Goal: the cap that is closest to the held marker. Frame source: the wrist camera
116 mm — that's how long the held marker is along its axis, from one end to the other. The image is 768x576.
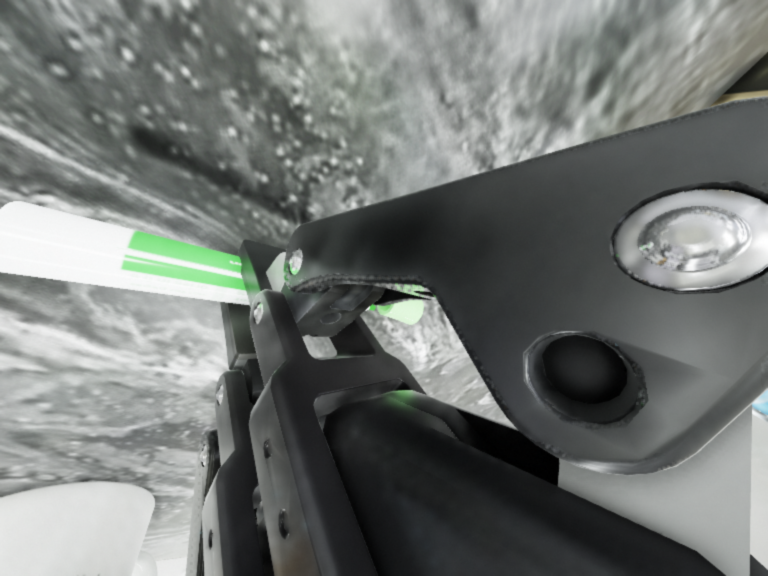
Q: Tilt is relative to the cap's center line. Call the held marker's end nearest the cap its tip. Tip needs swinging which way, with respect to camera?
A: Toward the camera.
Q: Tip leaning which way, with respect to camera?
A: Away from the camera.
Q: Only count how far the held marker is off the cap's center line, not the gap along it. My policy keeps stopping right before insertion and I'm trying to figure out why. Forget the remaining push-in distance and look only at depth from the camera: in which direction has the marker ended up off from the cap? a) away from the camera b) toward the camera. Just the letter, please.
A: a
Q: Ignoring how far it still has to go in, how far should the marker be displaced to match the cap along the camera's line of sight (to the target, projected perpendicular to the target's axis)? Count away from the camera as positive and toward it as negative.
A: -1.5 mm
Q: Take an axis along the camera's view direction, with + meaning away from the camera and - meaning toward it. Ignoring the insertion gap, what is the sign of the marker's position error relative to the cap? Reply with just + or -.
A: +
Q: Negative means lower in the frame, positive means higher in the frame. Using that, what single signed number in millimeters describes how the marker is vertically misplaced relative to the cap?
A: -5.8 mm
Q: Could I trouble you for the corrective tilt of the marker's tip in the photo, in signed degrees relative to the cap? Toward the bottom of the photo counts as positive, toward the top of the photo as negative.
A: +5°
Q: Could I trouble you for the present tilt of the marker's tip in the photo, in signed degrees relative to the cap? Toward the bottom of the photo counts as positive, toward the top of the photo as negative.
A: -5°
